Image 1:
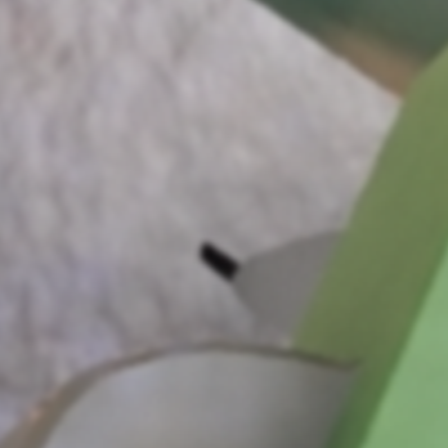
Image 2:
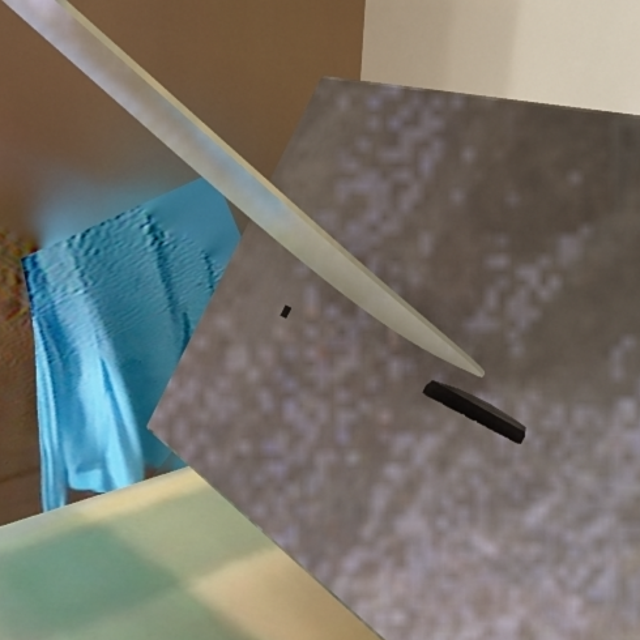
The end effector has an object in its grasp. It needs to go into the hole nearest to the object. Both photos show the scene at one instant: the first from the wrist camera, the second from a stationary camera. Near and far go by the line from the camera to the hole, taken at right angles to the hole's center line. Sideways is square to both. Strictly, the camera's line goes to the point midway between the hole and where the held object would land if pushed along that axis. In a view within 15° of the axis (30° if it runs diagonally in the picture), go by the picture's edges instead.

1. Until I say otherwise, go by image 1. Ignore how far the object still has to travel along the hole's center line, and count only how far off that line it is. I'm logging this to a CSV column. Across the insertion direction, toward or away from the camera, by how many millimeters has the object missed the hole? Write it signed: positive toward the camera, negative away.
1.8
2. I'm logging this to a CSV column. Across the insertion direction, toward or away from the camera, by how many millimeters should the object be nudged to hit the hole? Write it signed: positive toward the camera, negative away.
-1.8
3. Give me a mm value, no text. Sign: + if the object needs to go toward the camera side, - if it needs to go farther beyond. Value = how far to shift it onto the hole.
-1.8
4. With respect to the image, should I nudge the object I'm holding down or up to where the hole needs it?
up
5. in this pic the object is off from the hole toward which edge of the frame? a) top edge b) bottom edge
b
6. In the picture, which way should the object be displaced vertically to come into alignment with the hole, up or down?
Up
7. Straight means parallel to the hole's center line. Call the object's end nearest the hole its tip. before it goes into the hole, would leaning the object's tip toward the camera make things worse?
no
